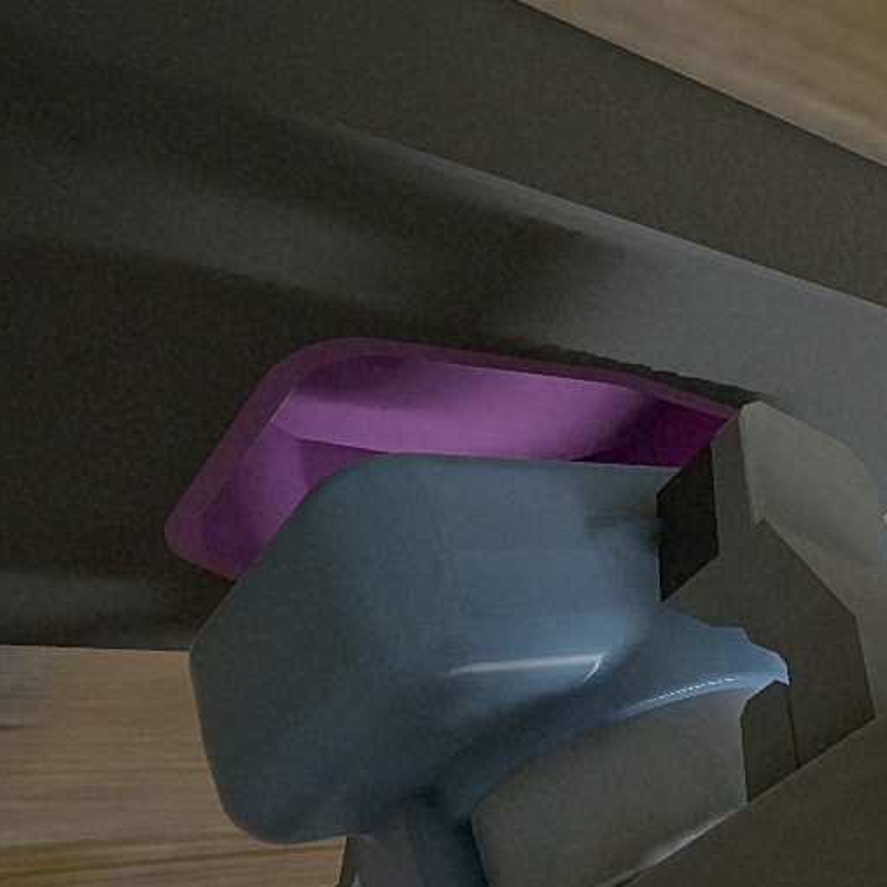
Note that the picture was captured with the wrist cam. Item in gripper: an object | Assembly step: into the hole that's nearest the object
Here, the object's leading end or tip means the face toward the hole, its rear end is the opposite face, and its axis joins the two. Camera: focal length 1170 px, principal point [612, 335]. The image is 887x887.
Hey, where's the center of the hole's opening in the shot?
[524, 510]

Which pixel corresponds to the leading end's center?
[546, 566]

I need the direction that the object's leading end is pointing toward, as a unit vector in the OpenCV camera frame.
[-0.36, -0.77, 0.53]

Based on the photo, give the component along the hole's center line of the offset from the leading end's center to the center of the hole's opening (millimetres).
16.0 mm

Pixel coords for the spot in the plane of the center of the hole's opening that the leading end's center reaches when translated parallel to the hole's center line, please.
[518, 462]

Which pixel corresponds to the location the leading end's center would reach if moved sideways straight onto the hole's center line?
[551, 610]

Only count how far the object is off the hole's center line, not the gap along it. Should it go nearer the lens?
No

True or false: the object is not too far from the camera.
True

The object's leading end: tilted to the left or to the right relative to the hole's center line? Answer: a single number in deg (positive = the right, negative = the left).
-5

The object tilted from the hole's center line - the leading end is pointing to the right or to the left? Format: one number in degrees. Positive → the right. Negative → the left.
-5

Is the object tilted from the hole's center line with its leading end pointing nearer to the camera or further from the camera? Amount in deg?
Nearer, 4 degrees

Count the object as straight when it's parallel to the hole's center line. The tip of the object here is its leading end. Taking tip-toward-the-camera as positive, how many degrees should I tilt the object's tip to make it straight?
-4 degrees
